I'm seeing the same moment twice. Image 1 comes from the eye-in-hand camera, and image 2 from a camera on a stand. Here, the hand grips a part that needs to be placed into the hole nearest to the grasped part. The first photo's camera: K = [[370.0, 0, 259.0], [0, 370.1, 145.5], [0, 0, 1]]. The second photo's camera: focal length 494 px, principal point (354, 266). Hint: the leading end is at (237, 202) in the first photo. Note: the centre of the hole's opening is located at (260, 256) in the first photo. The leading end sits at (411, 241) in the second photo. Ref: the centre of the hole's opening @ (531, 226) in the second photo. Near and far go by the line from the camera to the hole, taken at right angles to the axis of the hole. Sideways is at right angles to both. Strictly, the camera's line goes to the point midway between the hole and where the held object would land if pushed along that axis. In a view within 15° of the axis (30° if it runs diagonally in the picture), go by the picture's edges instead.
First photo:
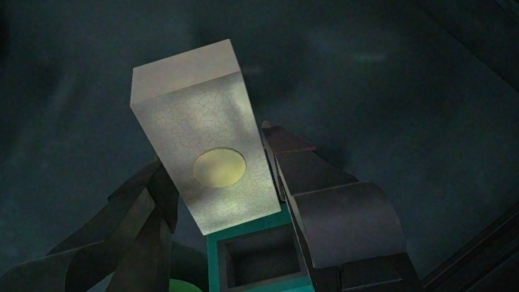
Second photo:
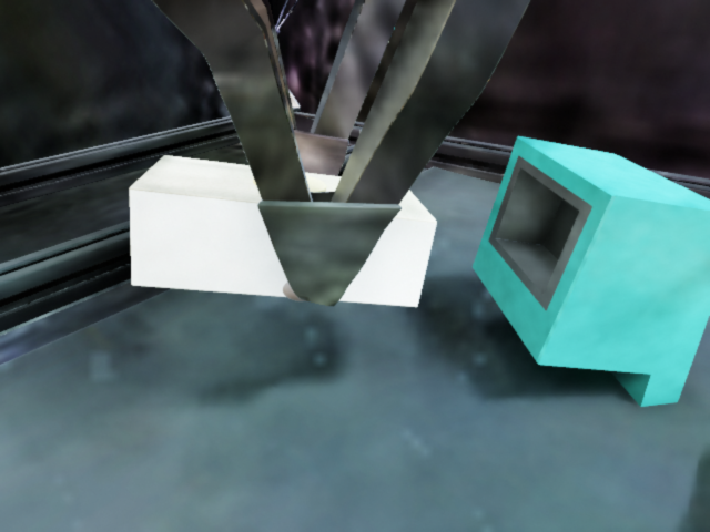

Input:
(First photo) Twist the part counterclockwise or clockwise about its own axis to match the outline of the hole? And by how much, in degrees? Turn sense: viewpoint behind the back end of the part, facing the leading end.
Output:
Clockwise, 5 degrees

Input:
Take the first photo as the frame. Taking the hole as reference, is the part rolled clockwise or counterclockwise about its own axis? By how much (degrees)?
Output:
Counterclockwise, 5 degrees

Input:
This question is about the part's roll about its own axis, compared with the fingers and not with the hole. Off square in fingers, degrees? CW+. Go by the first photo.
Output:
-6°

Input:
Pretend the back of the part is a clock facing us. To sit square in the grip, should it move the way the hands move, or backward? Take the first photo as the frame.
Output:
It should move the way the hands move, 6°.

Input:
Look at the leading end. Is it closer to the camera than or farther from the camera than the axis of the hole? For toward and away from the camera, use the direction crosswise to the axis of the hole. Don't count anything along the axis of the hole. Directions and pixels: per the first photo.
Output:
Farther

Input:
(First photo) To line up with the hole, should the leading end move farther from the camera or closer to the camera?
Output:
Closer

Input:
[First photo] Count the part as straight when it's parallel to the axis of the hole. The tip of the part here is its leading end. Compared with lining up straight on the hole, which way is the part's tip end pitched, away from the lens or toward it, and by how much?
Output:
Toward the lens, 2°

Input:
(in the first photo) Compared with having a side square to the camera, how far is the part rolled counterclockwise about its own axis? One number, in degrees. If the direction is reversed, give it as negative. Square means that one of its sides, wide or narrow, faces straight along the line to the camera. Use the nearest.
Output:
-7

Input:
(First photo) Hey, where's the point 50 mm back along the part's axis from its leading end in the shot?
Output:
(202, 116)

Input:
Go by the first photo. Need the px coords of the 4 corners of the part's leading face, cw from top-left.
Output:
(198, 194), (268, 172), (281, 211), (203, 235)

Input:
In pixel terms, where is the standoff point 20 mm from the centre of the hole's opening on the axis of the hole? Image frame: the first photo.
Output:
(251, 235)

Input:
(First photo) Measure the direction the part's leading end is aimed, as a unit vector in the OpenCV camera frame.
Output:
[0.21, 0.71, 0.67]

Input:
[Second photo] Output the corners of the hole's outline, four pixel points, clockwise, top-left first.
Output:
(520, 167), (579, 210), (543, 294), (495, 238)

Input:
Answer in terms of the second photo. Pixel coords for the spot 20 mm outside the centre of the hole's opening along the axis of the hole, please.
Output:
(466, 217)

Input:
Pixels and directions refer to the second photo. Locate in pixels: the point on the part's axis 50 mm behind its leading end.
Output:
(227, 222)

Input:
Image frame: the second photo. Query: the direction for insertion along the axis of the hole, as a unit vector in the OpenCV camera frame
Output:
[0.97, 0.12, 0.20]

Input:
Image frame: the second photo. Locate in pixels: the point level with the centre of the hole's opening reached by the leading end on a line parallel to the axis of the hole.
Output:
(523, 256)

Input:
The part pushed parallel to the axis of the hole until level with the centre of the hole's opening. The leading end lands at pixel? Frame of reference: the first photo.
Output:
(254, 242)

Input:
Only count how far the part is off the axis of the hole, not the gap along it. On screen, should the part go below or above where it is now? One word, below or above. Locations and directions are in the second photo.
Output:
above
